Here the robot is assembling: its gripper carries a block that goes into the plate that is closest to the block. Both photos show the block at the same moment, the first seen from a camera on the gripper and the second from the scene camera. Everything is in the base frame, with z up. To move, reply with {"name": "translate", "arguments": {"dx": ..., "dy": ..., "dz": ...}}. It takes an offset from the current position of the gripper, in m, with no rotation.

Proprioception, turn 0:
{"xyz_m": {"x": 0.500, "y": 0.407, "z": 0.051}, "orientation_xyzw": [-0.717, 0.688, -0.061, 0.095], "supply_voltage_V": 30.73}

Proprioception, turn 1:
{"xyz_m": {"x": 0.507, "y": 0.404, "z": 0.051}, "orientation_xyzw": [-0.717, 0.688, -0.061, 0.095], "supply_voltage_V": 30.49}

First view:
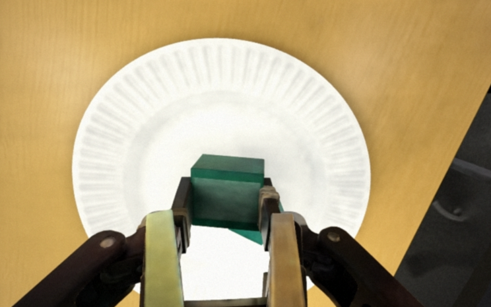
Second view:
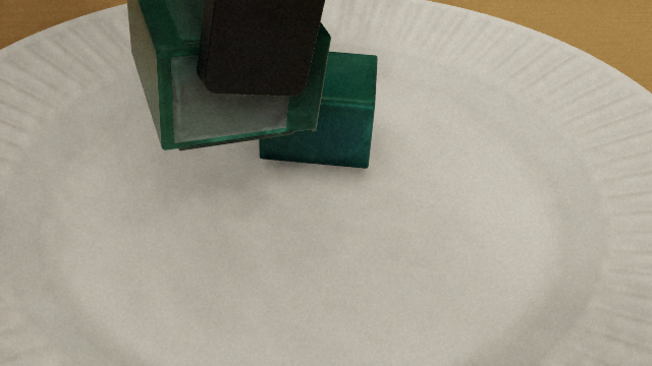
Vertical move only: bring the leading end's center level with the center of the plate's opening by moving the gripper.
{"name": "translate", "arguments": {"dx": 0.000, "dy": 0.000, "dz": -0.024}}
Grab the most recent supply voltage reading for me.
30.49 V
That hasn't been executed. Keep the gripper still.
{"name": "translate", "arguments": {"dx": 0.000, "dy": 0.000, "dz": 0.000}}
